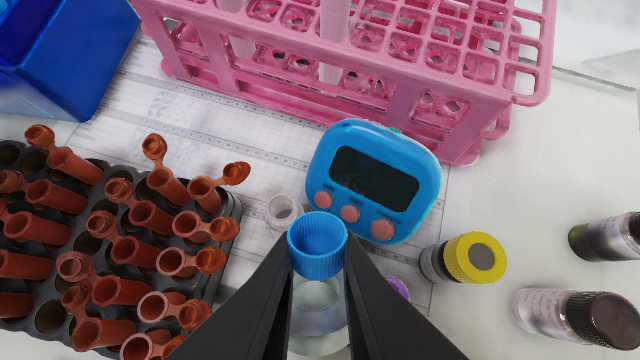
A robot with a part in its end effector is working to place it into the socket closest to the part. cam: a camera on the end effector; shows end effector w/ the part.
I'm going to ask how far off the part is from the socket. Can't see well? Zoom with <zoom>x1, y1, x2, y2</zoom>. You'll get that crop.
<zoom>190, 120, 430, 360</zoom>
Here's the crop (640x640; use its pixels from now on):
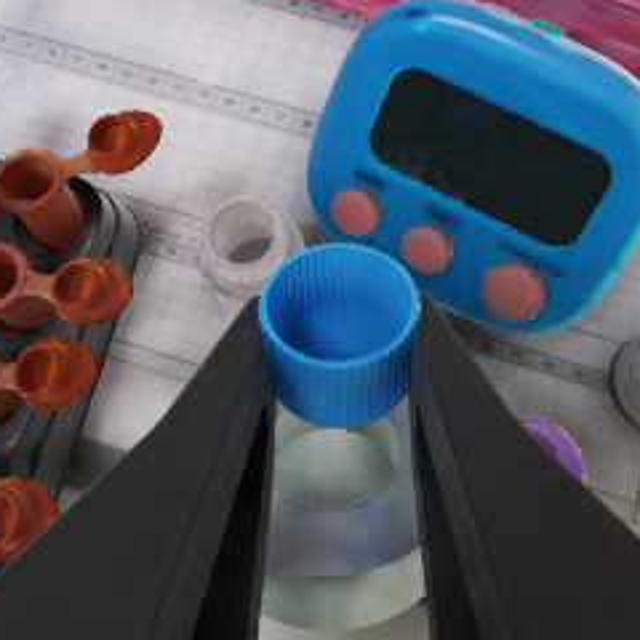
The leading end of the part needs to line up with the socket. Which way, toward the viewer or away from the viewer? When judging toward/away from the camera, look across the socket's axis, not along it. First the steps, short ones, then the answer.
Leading end at (341, 364), socket at (330, 448)
Gap along the axis ≈ 29.3 mm
Pushed straight in, it lands at (343, 502)
Its miss has a component of 54.5 px toward the viewer
Scale that way ≈ 4.99 px/mm
Offset = 54.5 / 4.99 = 10.9 mm
So: away
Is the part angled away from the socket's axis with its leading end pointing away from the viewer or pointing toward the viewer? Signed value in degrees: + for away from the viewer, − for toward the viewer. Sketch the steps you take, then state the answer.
Leading end at (341, 364)
10 mm back along its center line: (339, 320)
If it were straight, that would be at (340, 309)
The difference has a component of 10.0 px toward the viewer
At about 4.79 px/mm, that's 10.0 / 4.79 = 2.1 mm
Its back end leans asin(2.1 / 10) = 12° that way, so its leading end points away from the viewer
So: 12
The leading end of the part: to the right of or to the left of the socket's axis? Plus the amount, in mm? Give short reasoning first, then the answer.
Leading end at (341, 364), socket at (330, 448)
Gap along the axis ≈ 29.3 mm
Pushed straight in, it lands at (343, 502)
Its miss has a component of 11.6 px to the right
Scale that way ≈ 5.97 px/mm
Offset = 11.6 / 5.97 = 1.9 mm
So: 1.9 mm right
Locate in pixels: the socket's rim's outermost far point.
(329, 396)
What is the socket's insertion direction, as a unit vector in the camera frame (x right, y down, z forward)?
[0.01, 0.88, 0.47]
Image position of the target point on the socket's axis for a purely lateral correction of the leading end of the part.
(327, 315)
